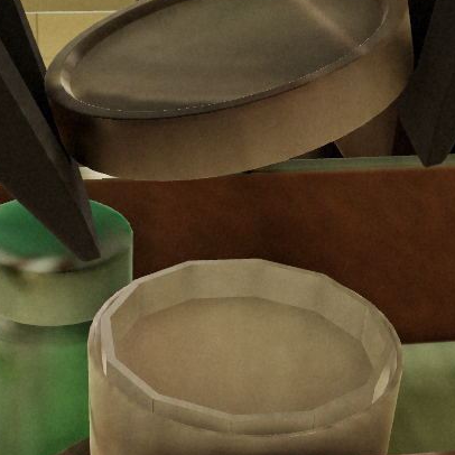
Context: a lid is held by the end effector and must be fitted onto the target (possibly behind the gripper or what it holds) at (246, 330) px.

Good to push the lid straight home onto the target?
No. Tilt the lid's tail end 15° right, pivoting on its bottom. Move the lid 4.5 mm right and 10.8 mm closer to the camera. Then guide it straight on.
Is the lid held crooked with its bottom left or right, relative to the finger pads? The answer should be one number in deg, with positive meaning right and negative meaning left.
0
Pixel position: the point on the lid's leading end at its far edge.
[238, 26]
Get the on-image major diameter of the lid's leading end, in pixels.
360 px
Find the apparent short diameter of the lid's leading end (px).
142 px
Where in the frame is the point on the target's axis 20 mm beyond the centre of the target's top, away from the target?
[255, 218]
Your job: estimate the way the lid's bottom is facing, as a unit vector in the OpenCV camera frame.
[0.22, 0.77, 0.60]
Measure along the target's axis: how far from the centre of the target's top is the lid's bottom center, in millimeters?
34.9 mm
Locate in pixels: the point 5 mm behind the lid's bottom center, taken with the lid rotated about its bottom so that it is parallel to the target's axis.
[235, 58]
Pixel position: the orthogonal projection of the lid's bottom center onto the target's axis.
[262, 123]
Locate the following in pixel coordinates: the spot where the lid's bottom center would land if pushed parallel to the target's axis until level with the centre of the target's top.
[221, 293]
